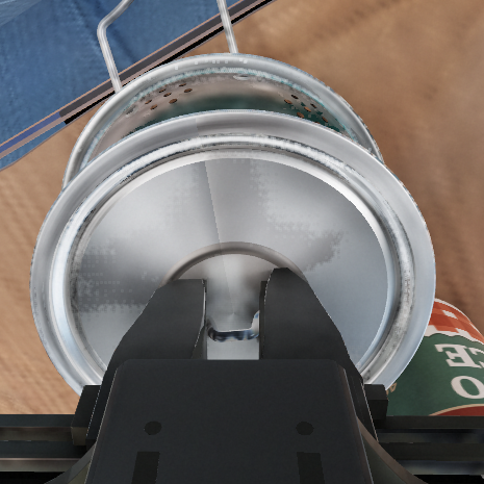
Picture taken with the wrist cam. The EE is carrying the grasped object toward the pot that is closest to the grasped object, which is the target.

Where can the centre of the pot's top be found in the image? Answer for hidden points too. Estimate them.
[225, 227]

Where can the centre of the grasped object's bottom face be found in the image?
[232, 302]

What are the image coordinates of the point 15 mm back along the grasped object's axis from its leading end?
[235, 338]

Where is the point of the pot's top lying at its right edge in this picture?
[393, 218]

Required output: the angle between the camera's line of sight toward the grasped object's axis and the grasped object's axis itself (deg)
34°

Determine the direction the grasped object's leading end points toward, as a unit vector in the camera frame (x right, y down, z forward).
[-0.02, -0.47, 0.88]

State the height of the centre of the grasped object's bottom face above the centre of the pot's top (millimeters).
34.5 mm

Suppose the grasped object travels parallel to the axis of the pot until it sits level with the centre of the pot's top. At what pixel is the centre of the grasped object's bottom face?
[230, 250]

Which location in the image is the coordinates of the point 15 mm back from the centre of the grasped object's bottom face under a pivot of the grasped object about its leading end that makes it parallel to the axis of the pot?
[234, 332]

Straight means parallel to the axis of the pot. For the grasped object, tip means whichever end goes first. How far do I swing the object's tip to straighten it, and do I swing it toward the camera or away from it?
7°, away from the camera

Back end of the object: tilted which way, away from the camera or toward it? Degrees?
Away from the camera, 7°

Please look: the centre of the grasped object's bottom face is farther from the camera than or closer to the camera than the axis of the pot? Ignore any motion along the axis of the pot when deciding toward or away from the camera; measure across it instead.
Farther

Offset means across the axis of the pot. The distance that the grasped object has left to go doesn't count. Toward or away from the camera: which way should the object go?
Toward the camera
